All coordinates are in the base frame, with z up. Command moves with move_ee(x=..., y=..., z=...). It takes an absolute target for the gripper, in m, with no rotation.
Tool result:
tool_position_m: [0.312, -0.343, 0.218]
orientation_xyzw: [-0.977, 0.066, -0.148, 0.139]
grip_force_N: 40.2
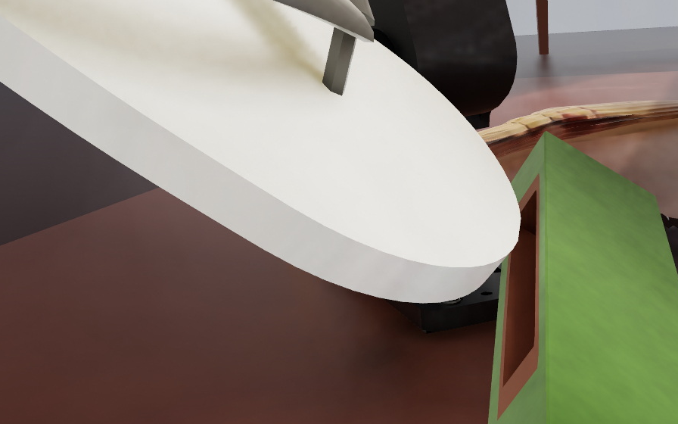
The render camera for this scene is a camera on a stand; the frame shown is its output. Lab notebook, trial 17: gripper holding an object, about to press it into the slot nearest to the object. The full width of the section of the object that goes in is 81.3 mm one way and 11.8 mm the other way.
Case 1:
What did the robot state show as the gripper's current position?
[0.312, -0.343, 0.218]

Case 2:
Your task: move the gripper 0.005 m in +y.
move_ee(x=0.312, y=-0.338, z=0.218)
